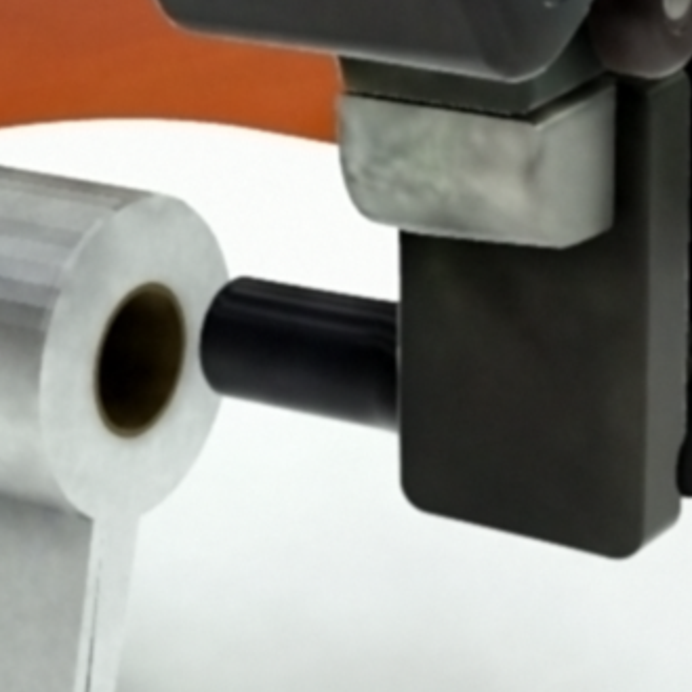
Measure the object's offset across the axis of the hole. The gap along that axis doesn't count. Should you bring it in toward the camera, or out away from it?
Out away from it
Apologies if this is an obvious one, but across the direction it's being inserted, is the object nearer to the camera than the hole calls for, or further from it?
nearer
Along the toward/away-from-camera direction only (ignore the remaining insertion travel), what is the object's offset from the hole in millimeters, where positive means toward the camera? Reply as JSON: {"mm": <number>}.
{"mm": 3.7}
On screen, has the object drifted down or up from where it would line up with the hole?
Up
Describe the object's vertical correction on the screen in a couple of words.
Move it down
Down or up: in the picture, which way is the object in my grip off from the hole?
up
